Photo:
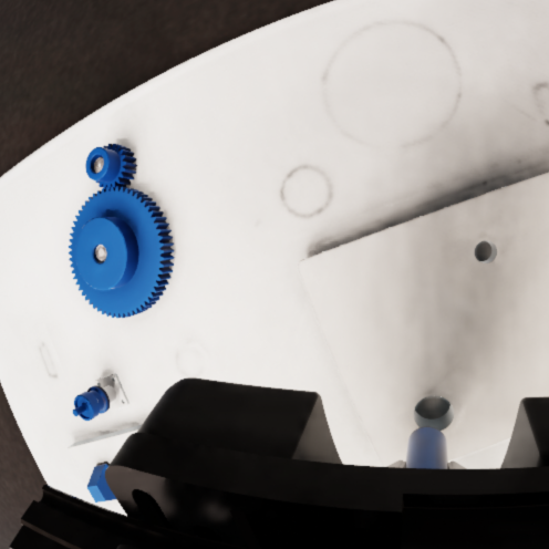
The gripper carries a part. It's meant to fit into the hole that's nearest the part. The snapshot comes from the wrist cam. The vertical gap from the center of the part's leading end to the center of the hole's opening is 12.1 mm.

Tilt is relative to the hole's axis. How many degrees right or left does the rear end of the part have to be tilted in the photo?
3° right.
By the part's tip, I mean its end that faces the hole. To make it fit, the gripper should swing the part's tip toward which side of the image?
Left
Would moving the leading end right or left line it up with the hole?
Right
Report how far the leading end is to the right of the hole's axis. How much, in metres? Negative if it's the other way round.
-0.0043
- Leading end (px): (427, 443)
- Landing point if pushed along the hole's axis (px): (426, 430)
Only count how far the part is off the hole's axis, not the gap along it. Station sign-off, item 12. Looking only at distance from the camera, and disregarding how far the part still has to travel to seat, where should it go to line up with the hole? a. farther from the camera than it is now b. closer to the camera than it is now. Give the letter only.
b
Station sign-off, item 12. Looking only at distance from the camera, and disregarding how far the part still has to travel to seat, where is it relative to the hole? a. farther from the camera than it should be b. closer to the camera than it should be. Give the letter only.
a
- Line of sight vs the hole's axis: 24°
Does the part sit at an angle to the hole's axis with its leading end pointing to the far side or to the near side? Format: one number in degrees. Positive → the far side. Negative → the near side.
2
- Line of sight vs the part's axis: 26°
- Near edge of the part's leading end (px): (425, 426)
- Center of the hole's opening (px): (433, 414)
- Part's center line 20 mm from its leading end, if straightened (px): (430, 466)
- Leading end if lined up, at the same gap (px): (435, 425)
